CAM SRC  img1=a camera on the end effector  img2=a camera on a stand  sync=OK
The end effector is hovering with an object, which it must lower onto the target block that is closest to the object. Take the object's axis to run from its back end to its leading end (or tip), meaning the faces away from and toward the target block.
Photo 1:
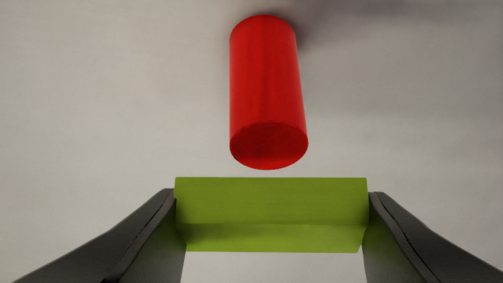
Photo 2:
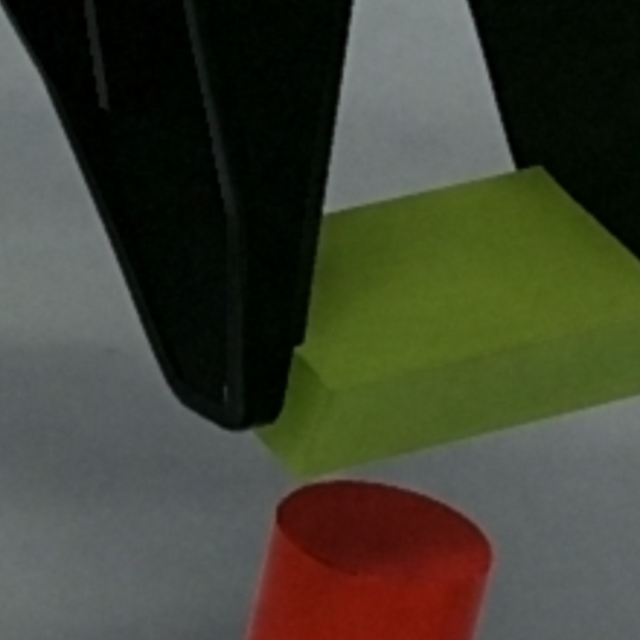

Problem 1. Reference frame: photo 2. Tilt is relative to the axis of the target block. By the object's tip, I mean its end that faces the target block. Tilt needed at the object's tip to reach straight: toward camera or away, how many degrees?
Toward, 10.7°
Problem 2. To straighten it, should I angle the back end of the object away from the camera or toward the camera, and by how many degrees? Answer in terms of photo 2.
Away from the camera, 10.7 degrees
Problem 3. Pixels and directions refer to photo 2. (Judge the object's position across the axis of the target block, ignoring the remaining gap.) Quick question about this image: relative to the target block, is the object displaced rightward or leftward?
It's displaced leftward.
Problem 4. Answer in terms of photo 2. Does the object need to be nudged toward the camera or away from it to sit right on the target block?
Toward it
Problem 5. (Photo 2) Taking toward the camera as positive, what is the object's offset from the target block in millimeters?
-1 mm
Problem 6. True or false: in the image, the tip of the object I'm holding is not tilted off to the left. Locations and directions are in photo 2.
False
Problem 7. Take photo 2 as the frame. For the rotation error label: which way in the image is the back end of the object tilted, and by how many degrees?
Right, 6.2°
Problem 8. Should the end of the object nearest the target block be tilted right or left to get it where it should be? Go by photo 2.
right
